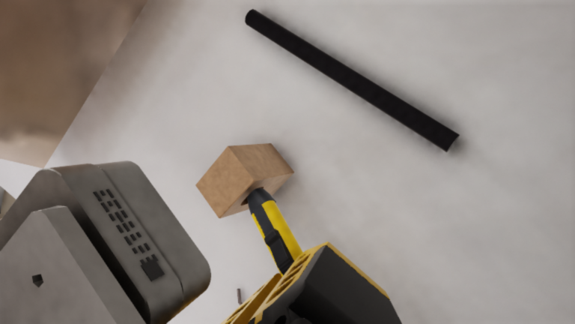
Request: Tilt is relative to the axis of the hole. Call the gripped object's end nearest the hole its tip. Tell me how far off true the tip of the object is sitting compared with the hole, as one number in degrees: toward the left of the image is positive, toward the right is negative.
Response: -8.4°
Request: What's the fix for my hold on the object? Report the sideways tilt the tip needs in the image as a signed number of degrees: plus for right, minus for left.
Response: -8.4°
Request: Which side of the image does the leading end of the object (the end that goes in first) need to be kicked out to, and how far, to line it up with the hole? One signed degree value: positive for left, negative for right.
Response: 8.4°
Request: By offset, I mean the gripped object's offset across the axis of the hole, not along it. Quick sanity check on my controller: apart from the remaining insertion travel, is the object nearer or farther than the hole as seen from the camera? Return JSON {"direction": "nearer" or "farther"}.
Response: {"direction": "nearer"}
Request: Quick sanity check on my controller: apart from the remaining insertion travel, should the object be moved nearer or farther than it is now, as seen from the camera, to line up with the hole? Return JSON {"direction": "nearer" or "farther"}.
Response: {"direction": "farther"}
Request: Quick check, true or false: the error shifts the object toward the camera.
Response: True
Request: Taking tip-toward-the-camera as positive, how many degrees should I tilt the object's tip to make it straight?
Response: 10.3 degrees
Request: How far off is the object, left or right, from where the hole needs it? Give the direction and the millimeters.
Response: 2.5 mm right
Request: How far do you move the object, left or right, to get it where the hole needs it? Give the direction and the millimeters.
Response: 2.5 mm left
